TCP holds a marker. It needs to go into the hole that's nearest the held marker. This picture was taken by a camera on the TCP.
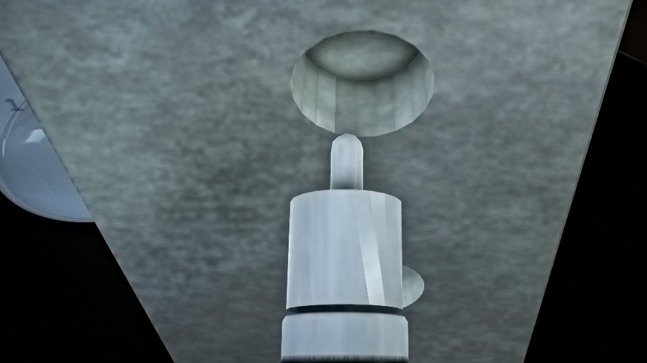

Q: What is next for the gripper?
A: Swing the marker's rear end 24 degrees to the near side, pivoting on its leading end. Then push it straight in.
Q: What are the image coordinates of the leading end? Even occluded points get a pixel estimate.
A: (347, 134)
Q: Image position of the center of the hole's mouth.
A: (362, 87)
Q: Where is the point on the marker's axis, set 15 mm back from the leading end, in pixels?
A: (345, 281)
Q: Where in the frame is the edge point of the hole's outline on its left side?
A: (290, 87)
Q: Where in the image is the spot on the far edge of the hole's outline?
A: (362, 137)
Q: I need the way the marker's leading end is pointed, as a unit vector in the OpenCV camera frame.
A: [0.00, -0.95, 0.31]
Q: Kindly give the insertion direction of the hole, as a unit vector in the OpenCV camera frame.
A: [-0.01, -0.74, 0.67]
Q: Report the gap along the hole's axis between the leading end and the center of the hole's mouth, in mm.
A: 7.7
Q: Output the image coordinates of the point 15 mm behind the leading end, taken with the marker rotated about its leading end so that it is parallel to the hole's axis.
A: (346, 257)
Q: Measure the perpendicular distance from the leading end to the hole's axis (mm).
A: 1.7
